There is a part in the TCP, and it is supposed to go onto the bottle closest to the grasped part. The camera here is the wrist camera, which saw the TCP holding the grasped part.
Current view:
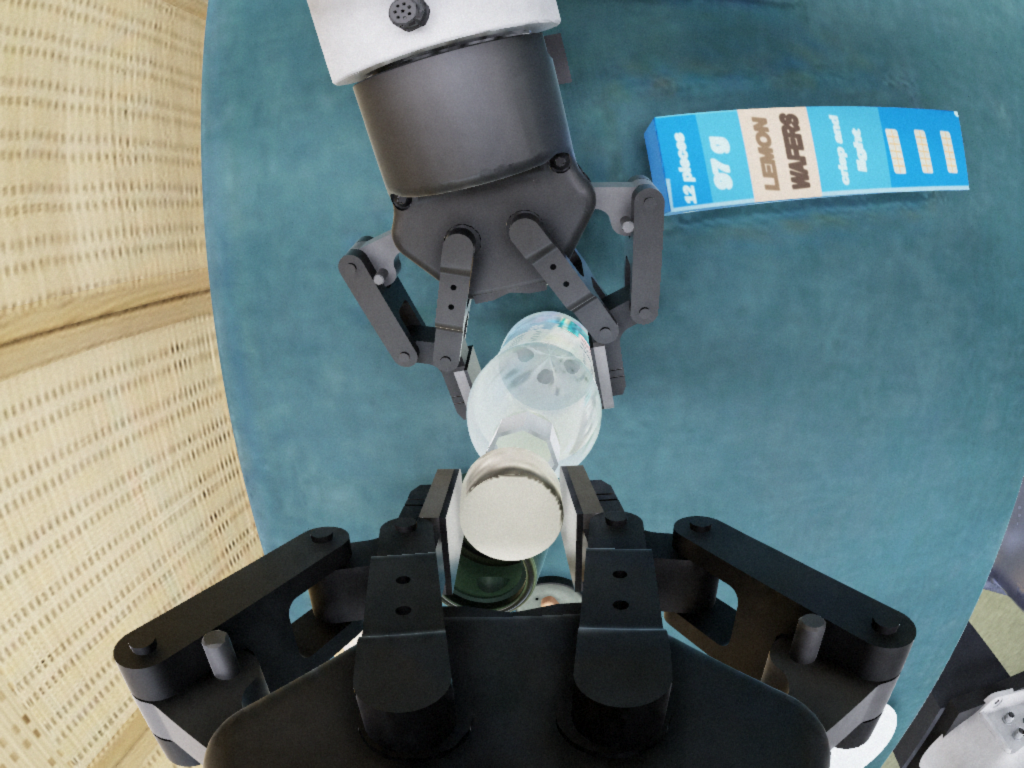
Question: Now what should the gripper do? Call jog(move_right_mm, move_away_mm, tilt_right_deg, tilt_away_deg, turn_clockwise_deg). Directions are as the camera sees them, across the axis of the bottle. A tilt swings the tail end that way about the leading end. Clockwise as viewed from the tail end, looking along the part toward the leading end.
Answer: jog(0.8, -3.1, -8, 3, 0)
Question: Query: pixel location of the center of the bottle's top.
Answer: (521, 461)
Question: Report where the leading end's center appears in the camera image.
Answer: (510, 489)
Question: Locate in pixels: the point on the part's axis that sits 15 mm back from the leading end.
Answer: (511, 513)
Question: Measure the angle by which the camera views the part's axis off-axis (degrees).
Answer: 28°
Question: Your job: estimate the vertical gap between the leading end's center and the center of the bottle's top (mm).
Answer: 15.8 mm
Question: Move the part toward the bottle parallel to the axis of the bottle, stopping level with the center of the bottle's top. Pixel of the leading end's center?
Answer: (516, 468)
